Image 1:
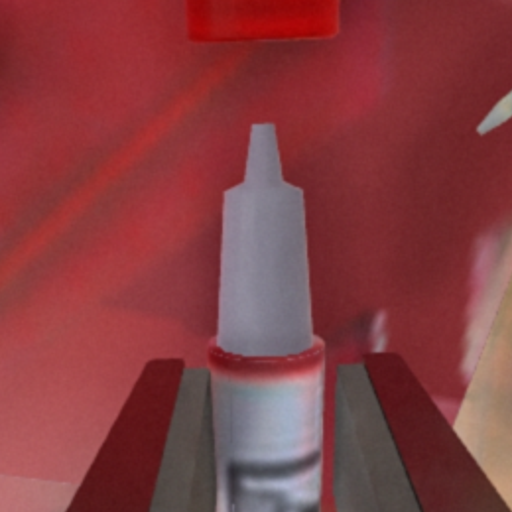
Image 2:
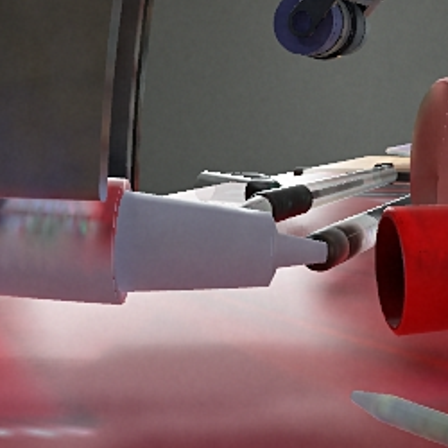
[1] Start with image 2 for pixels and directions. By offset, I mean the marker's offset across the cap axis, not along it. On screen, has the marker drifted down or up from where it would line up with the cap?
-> Up

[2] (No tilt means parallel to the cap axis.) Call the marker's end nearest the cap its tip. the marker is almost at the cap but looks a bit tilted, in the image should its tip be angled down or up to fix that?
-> its tip should be angled up.

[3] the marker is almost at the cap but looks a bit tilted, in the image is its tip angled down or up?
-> its tip is angled down.
